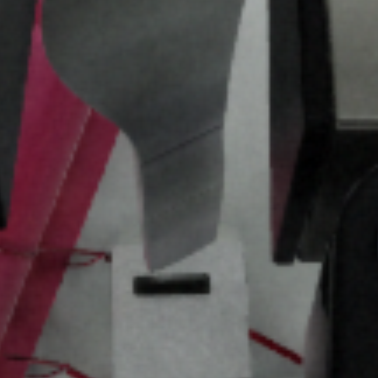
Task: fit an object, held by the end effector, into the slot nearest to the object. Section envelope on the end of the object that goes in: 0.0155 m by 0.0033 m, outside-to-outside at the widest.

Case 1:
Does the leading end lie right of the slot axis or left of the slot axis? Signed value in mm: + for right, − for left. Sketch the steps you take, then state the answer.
Leading end at (180, 251), slot at (171, 284)
Gap along the axis ≈ 15.5 mm
Pushed straight in, it lands at (180, 257)
Its miss has a component of 9.1 px right
Scale that way ≈ 4.66 px/mm
Offset = 9.1 / 4.66 = 2.0 mm
Final answer: 2.0
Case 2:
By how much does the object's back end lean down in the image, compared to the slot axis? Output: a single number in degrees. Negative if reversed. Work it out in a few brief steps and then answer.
Leading end at (180, 251)
50 mm back along its center line: (177, 213)
If it were straight, that would be at (181, 225)
The difference has a component of 11.7 px up in the image
At about 6.12 px/mm, that's 11.7 / 6.12 = 1.9 mm
Its back end leans asin(1.9 / 50) = 2° that way, so its leading end points down in the image
Final answer: -2
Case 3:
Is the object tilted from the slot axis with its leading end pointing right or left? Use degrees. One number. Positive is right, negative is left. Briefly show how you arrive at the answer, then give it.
Leading end at (180, 251)
50 mm back along its center line: (177, 213)
If it were straight, that would be at (181, 225)
The difference has a component of 4.0 px left
At about 5.82 px/mm, that's 4.0 / 5.82 = 0.7 mm
Its back end leans asin(0.7 / 50) = 1° that way, so its leading end points right
Final answer: 1
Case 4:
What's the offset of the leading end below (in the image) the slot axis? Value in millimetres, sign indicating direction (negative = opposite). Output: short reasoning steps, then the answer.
Leading end at (180, 251), slot at (171, 284)
Gap along the axis ≈ 15.5 mm
Pushed straight in, it lands at (180, 257)
Its miss has a component of 27.3 px up in the image
Scale that way ≈ 4.98 px/mm
Offset = 27.3 / 4.98 = 5.5 mm
Final answer: -5.5
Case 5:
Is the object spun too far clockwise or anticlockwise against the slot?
anticlockwise
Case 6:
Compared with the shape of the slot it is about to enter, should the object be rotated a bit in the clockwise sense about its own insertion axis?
Yes
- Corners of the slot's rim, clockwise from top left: (133, 275), (209, 273), (210, 294), (133, 296)
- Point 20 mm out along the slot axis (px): (171, 278)
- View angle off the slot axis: 4 degrees
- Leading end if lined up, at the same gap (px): (171, 279)
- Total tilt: 2 degrees
